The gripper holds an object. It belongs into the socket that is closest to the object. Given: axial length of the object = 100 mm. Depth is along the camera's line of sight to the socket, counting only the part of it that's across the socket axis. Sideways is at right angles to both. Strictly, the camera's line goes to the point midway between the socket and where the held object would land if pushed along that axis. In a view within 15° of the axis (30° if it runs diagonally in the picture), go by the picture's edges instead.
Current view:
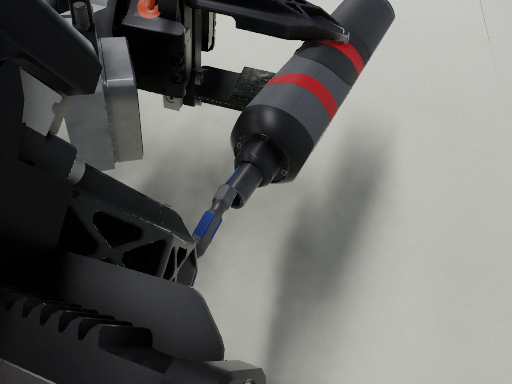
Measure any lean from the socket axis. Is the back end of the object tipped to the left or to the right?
right
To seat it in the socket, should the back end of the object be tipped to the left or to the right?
left
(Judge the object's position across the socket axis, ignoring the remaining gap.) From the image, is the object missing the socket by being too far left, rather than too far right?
Yes
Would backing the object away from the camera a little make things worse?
No
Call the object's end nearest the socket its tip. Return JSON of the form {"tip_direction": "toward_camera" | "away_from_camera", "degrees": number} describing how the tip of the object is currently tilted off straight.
{"tip_direction": "toward_camera", "degrees": 8}
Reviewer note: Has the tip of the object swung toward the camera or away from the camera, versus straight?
The tip has swung 8° toward the camera.
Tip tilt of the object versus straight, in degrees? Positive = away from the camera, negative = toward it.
-8°
